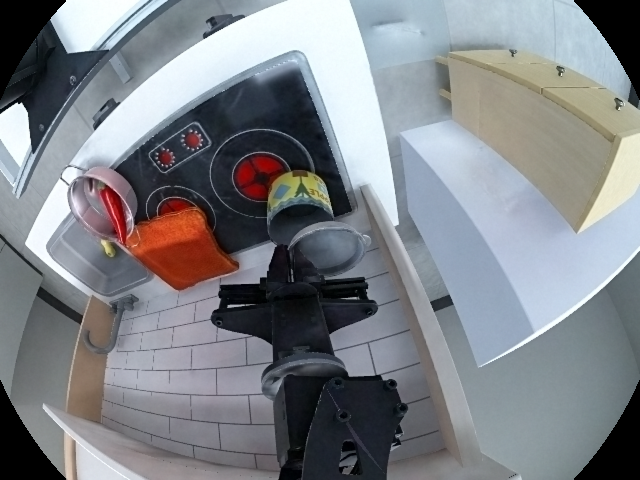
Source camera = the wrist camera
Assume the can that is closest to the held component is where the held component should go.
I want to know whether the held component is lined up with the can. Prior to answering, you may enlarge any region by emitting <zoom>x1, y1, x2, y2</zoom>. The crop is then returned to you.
<zoom>240, 140, 400, 300</zoom>
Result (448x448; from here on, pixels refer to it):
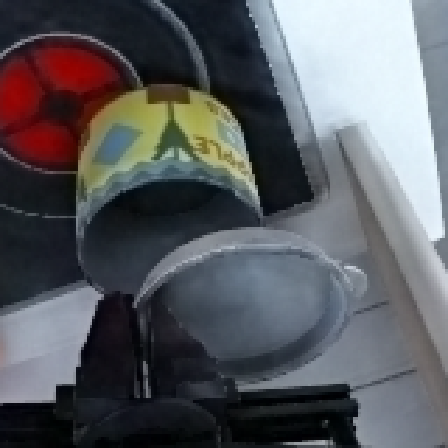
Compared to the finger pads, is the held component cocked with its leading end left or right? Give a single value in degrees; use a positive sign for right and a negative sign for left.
0
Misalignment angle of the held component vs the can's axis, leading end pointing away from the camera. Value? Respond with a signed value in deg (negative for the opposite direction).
-1
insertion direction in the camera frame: [-0.13, -0.74, 0.66]
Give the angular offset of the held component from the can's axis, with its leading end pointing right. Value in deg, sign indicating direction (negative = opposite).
0
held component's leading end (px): [238, 298]
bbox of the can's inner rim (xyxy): [81, 180, 260, 308]
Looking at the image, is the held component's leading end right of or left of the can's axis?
right
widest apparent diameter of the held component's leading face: 199 px
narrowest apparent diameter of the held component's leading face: 125 px
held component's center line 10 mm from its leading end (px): [243, 325]
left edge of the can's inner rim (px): [83, 263]
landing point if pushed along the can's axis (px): [225, 230]
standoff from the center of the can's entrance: 28.8 mm
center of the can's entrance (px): [172, 250]
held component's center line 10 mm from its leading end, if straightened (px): [243, 325]
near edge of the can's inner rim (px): [159, 180]
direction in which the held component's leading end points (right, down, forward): [-0.13, -0.75, 0.65]
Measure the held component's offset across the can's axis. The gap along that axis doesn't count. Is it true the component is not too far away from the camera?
Yes
